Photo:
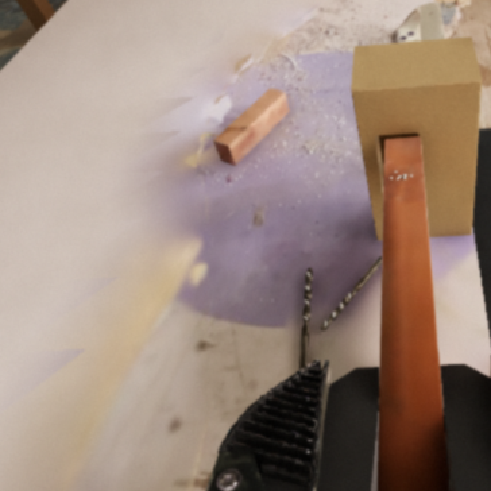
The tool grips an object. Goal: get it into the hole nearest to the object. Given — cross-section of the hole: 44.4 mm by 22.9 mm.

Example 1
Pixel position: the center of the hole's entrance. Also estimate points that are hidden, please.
[399, 165]
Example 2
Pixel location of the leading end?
[405, 169]
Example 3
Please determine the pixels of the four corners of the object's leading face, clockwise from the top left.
[384, 139], [420, 136], [424, 197], [391, 199]
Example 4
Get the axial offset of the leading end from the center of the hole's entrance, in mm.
5.5
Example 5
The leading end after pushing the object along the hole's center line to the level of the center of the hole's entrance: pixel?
[405, 162]
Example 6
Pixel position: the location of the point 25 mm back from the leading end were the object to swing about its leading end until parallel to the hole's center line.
[407, 204]
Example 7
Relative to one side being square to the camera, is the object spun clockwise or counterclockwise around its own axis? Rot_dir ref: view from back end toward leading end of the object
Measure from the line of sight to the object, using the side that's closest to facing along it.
counterclockwise
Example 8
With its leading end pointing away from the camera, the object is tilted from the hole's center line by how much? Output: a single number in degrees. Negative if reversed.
8.3
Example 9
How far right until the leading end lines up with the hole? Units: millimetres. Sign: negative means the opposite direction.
-3.1
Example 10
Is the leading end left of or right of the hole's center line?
right
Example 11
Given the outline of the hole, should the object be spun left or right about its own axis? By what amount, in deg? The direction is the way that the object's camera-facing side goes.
0.6° right
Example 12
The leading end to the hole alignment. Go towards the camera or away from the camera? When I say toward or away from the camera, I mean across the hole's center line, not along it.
away
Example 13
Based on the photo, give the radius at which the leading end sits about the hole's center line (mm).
3.7
